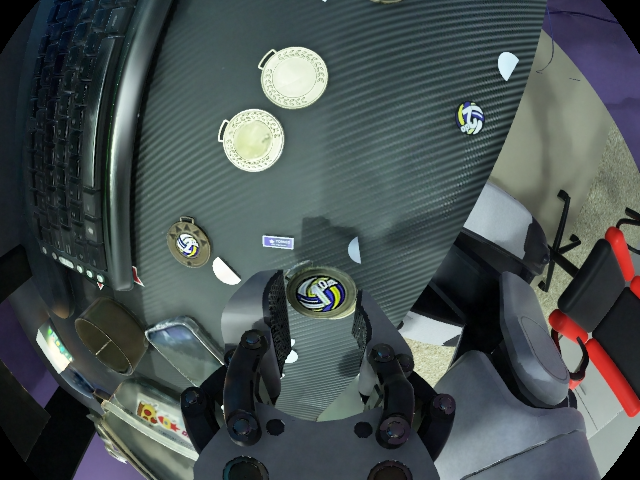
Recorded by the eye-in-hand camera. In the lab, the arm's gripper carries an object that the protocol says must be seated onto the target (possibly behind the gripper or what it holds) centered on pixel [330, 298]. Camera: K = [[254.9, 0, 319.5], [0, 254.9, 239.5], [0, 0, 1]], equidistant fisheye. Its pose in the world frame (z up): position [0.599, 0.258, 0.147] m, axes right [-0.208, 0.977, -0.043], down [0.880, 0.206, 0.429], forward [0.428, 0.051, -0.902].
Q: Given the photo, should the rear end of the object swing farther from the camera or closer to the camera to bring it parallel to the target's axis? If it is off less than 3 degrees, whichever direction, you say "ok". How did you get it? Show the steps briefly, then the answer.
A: If it were straight, the object would be seen about 37° from end-on
It's seen about 42° from end-on
Its rear end leans 42 - 37 = 5° farther from the camera, so its leading end points closer to the camera
Answer: Closer
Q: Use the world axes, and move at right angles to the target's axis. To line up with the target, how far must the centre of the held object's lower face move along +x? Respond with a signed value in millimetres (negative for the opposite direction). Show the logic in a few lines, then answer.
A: Move right ≈ 7.2 mm, along [-0.19, 0.98, 0.00]
Move farther from the camera ≈ 29.5 mm, along [0.98, 0.19, 0.00]
x: 7.2 × -0.19 + 29.5 × 0.98 = 27.5 mm
Answer: 27.5
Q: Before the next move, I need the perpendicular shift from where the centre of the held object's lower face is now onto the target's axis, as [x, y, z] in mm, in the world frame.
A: [27.7, 12.6, 0.0]
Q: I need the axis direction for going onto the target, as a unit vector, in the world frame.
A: [0.00, 0.00, -1.00]
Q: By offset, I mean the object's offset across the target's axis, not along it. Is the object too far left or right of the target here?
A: left
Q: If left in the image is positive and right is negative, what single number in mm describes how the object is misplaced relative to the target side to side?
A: +7.2 mm
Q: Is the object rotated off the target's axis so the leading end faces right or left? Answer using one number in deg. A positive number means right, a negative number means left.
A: -1
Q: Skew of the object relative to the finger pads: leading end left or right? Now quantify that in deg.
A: Unclear from this view: probably between 9 degrees left and 52 degrees right. A closer look or another angle would help.
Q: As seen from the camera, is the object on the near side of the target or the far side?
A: near
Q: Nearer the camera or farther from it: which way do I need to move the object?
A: Farther from it.
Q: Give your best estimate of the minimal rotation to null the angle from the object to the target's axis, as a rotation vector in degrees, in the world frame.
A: [2, -4, 0]
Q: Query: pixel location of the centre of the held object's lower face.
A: (319, 290)
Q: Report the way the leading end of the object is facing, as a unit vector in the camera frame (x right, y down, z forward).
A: [0.03, -0.50, 0.86]
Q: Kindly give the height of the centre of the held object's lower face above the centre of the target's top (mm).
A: 30.4 mm
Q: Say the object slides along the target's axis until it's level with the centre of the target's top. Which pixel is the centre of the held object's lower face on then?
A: (321, 263)
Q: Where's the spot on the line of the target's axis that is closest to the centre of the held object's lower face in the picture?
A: (329, 328)
